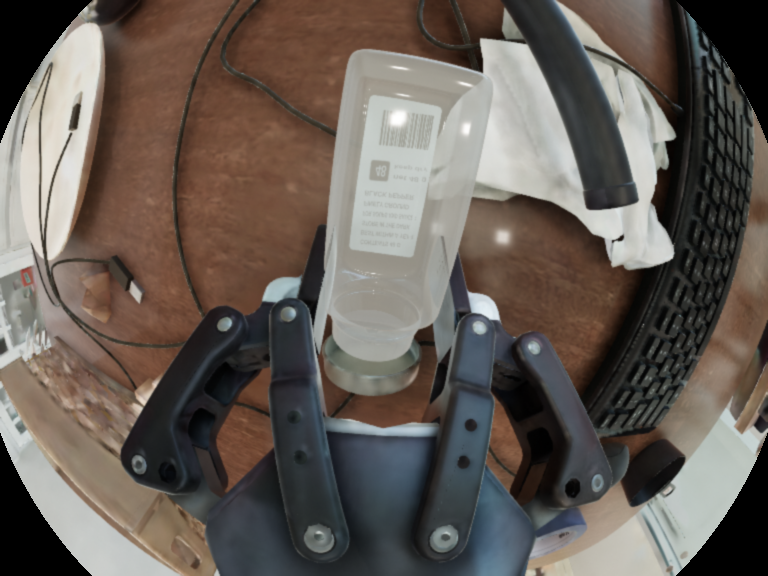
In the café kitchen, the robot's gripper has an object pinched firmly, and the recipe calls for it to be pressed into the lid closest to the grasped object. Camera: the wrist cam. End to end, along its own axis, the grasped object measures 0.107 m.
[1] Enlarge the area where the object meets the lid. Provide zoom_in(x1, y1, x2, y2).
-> zoom_in(120, 0, 580, 460)
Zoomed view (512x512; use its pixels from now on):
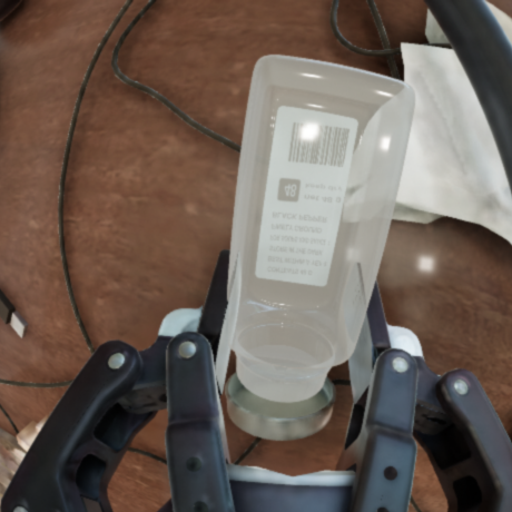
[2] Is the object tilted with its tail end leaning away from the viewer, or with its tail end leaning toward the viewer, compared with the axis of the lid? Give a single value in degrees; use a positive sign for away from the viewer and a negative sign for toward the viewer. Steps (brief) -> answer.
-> If it were straight, the object would be seen about 62° from end-on
It's seen about 51° from end-on
Its tail end leans 62 - 51 = 11° toward the viewer, so its leading end points away from the viewer
Final answer: -11
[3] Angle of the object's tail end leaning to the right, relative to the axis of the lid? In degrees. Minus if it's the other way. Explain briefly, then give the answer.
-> Leading end at [281, 371]
50 mm back along its center line: [301, 252]
If it were straight, that would be at [288, 245]
The difference has a component of 12.9 px to the right
At about 2.91 px/mm, that's 12.9 / 2.91 = 4.4 mm
Its tail end leans asin(4.4 / 50) = 5° that way, so its leading end points to the left
Final answer: 5
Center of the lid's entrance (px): [280, 387]
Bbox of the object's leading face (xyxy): [236, 345, 325, 402]
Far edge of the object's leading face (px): [283, 346]
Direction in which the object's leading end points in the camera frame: [-0.15, 0.86, 0.49]
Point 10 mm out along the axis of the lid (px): [282, 365]
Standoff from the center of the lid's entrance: 6.0 mm
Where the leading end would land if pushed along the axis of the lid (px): [280, 383]
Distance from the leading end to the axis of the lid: 2.6 mm
